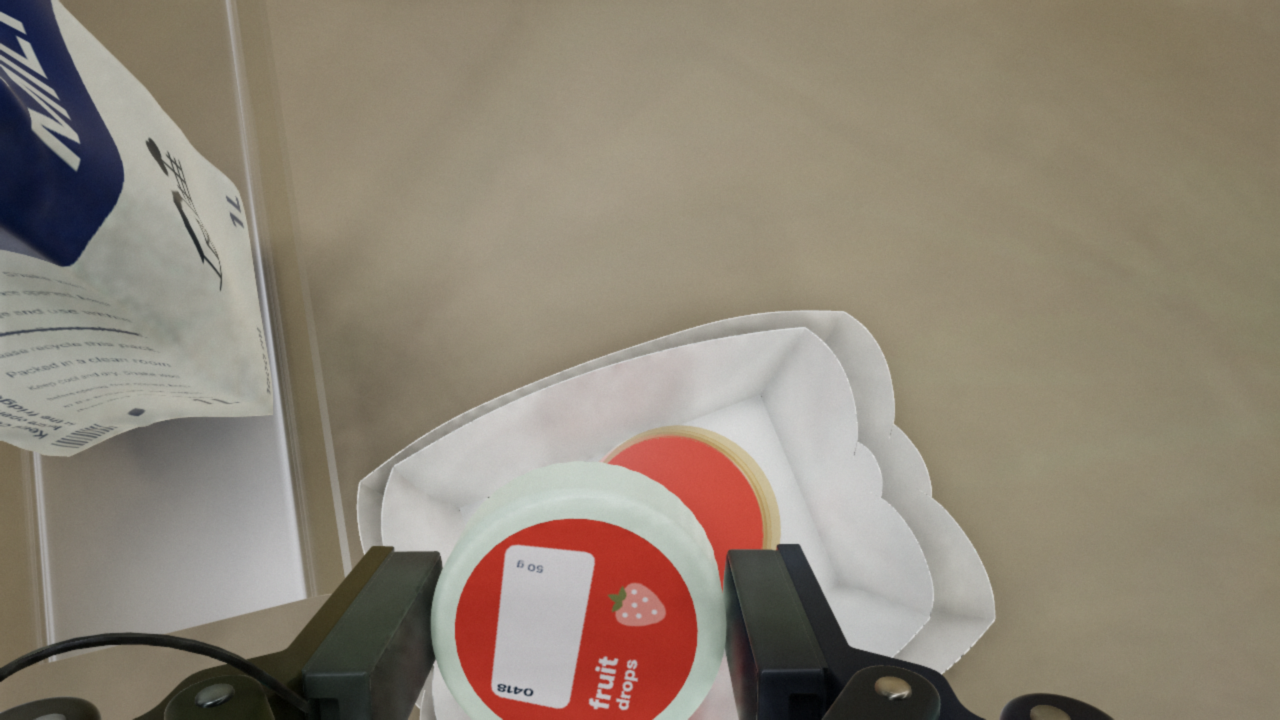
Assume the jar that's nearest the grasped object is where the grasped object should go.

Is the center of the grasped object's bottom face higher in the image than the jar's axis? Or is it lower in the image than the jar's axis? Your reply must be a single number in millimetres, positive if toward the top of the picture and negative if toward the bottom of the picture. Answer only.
-14.2

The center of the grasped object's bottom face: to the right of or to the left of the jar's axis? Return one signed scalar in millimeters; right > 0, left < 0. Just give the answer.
-22.8

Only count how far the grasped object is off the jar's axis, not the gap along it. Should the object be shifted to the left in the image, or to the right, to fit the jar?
It should be shifted to the right.

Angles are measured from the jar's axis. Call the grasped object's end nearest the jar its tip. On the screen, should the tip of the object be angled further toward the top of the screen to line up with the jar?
No

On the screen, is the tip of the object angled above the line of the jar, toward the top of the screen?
Yes

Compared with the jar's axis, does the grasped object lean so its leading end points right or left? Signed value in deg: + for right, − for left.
+4.7

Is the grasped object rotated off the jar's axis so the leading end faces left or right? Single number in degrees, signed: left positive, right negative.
-4.7
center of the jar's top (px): (681, 524)
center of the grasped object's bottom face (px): (584, 590)
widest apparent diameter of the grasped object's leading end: 270 px
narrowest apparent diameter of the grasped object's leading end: 250 px
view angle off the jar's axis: 8.6°
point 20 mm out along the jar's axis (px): (695, 519)
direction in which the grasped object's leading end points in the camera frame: [0.00, -0.17, 0.98]

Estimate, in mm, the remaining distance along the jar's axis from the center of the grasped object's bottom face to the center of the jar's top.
Can't tell exactly when looking along the axis: roughly 4 to 24 mm. A look from the side would settle it.
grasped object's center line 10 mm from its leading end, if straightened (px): (585, 591)
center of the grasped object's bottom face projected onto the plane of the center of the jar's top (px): (582, 588)
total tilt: 25.5°
